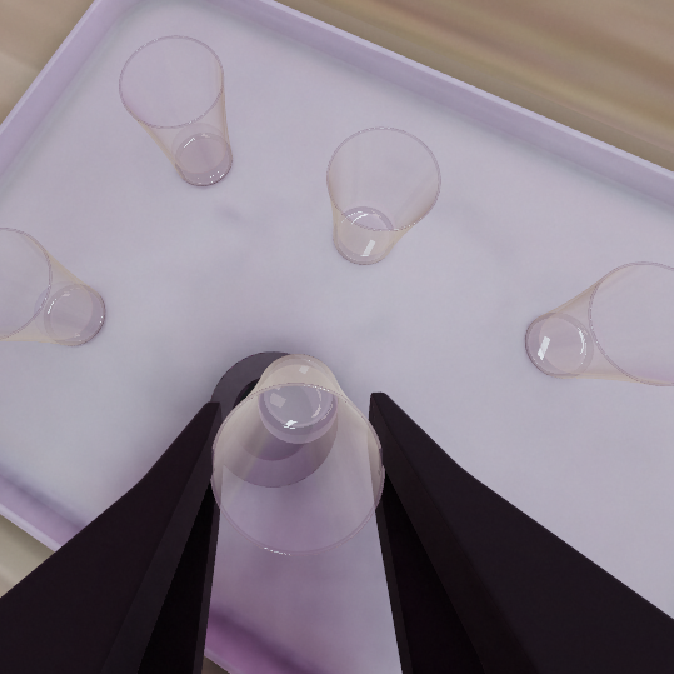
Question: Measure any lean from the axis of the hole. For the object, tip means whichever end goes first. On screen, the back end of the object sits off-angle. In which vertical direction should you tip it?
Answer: Up
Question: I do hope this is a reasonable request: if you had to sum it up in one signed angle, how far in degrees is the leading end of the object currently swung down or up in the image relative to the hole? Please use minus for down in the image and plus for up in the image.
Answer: +16.4°
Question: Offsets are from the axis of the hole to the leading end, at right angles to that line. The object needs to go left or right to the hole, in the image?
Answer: Left
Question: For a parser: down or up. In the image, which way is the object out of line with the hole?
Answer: up
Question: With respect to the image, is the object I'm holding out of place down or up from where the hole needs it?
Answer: up
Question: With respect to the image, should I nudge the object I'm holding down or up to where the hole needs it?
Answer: down
